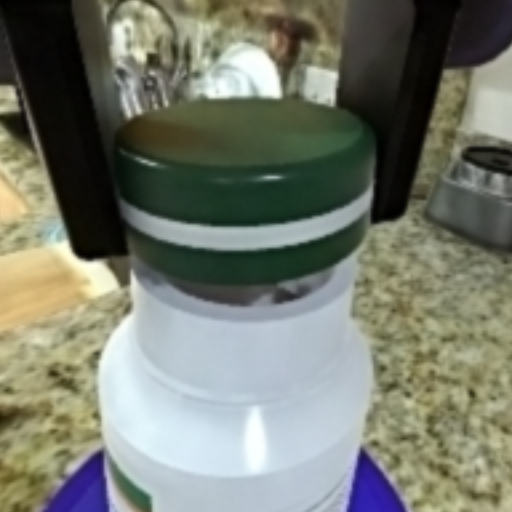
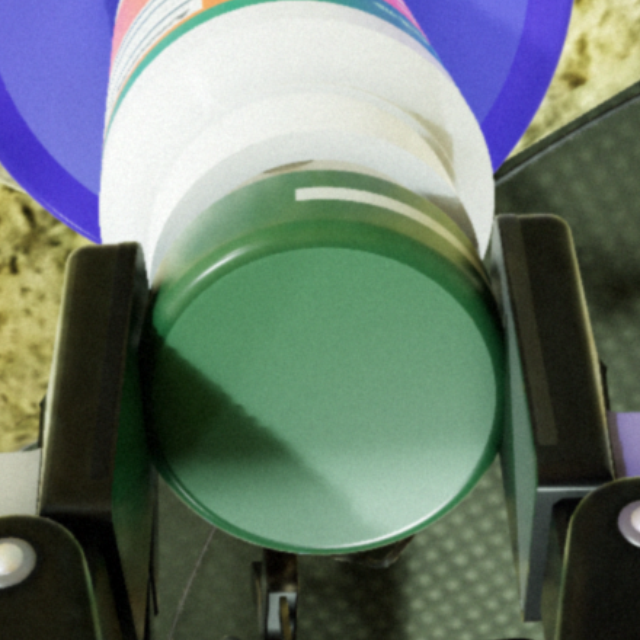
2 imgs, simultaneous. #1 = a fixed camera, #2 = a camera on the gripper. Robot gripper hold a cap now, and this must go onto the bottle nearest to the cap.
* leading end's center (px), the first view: [249, 214]
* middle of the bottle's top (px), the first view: [248, 249]
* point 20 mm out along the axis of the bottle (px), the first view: [254, 137]
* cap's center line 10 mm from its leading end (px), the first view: [247, 156]
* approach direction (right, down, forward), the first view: [-0.11, 0.91, 0.40]
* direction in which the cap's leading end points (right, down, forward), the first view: [-0.02, 0.91, 0.42]
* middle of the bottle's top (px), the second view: [317, 289]
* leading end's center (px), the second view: [321, 335]
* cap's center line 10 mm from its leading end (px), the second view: [323, 379]
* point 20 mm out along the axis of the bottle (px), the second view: [337, 374]
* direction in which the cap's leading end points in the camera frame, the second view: [-0.01, -0.47, 0.88]
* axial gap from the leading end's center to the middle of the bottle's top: 7.6 mm
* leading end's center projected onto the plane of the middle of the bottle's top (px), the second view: [314, 304]
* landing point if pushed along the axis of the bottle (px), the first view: [247, 255]
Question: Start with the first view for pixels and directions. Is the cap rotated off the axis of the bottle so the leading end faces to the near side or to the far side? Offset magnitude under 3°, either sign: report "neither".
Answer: neither
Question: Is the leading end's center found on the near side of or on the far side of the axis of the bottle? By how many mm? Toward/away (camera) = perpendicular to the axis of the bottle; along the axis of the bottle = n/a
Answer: 1.9 mm to the near side
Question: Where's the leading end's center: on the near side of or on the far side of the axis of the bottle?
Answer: near side
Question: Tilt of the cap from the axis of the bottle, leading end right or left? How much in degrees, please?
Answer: 5° right
